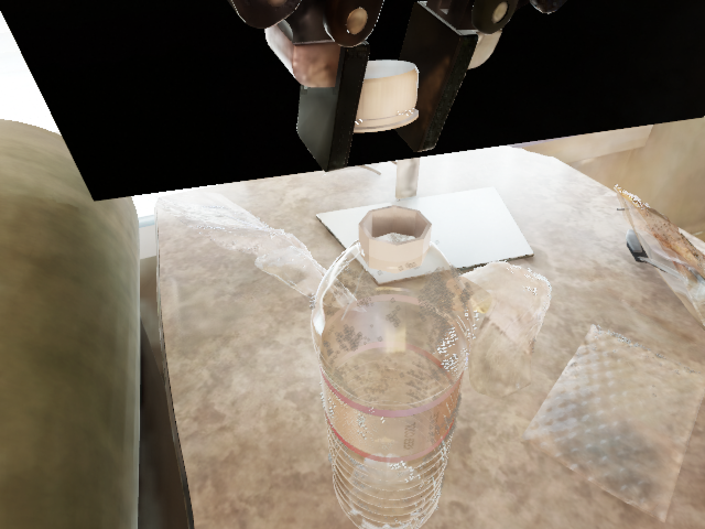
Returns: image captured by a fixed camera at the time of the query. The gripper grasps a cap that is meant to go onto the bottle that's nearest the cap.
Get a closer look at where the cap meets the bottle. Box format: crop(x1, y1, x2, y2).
crop(230, 10, 520, 300)
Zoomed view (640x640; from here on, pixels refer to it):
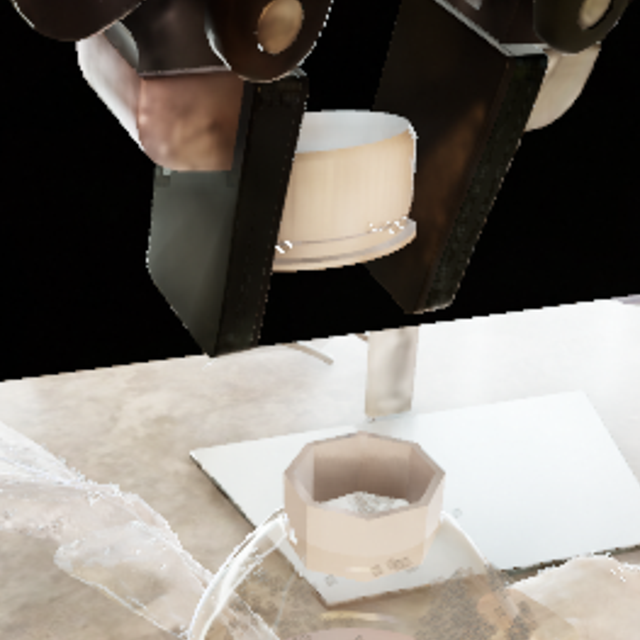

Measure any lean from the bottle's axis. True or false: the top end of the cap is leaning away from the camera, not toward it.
True

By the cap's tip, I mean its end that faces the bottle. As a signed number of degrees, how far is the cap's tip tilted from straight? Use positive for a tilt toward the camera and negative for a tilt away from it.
+3.8°
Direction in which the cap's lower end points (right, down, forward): [0.07, 0.82, 0.57]
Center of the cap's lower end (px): (308, 238)
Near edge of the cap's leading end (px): (303, 272)
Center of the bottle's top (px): (364, 472)

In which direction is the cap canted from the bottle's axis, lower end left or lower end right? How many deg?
Right, 3.3°

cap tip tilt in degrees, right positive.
3.3

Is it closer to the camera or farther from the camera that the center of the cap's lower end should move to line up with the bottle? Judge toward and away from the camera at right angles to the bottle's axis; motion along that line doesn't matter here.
Closer
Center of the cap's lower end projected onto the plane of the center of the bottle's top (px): (307, 436)
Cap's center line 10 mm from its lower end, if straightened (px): (308, 164)
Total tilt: 5.0°
